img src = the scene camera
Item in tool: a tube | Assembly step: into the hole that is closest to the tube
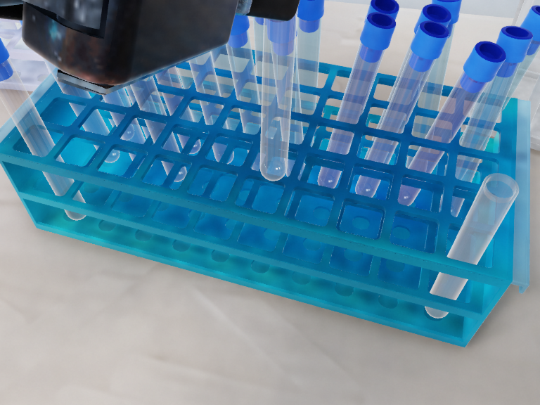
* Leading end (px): (273, 178)
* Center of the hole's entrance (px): (260, 193)
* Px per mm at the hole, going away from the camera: 1.7
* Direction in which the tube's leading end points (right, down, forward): [-0.03, 0.76, 0.64]
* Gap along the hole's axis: 5.9 mm
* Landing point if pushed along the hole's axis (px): (273, 186)
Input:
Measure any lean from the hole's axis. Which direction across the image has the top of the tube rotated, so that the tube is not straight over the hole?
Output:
Right
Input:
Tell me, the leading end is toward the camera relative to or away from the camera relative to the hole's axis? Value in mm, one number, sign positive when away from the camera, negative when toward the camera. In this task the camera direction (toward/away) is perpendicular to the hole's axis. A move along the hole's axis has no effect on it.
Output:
3.8
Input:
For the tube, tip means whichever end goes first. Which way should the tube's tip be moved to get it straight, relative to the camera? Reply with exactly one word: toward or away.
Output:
away
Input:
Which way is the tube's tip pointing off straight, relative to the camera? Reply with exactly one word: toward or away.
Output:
toward
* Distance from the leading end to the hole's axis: 6.9 mm
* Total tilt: 12 degrees
